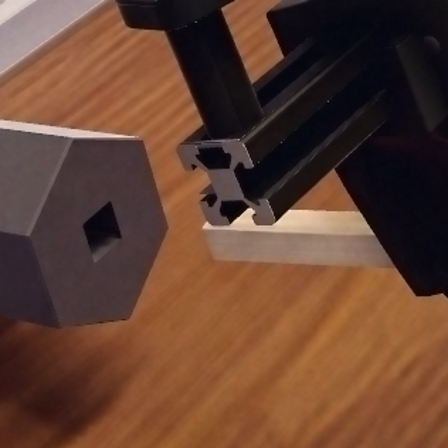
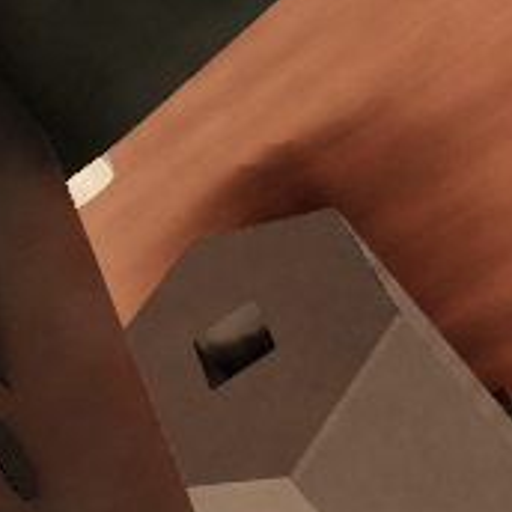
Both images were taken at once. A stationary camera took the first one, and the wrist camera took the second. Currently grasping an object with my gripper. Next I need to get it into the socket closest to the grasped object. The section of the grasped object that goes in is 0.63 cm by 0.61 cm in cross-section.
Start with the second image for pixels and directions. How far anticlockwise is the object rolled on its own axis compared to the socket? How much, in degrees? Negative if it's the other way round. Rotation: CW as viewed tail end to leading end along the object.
1

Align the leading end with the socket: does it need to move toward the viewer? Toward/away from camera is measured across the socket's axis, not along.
no

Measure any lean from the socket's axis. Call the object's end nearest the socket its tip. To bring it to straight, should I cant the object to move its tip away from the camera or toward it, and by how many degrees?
Tip toward the camera, 8°

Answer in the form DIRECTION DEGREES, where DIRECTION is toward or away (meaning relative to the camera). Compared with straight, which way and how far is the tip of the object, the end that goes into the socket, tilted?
away 8
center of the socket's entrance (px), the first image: (102, 231)
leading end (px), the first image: (215, 233)
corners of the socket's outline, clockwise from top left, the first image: (82, 224), (110, 200), (122, 238), (94, 263)
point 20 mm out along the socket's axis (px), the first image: (197, 247)
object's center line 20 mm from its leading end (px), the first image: (316, 236)
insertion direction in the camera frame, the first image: [-0.82, -0.15, 0.56]
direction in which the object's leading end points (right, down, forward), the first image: [-0.78, -0.04, 0.63]
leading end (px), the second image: (86, 179)
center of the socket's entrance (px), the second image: (233, 344)
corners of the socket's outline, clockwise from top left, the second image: (192, 340), (254, 298), (276, 347), (211, 391)
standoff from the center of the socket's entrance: 24.7 mm
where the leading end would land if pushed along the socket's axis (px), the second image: (245, 366)
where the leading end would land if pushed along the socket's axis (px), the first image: (95, 214)

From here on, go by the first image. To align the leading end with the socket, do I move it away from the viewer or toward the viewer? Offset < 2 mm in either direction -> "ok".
away
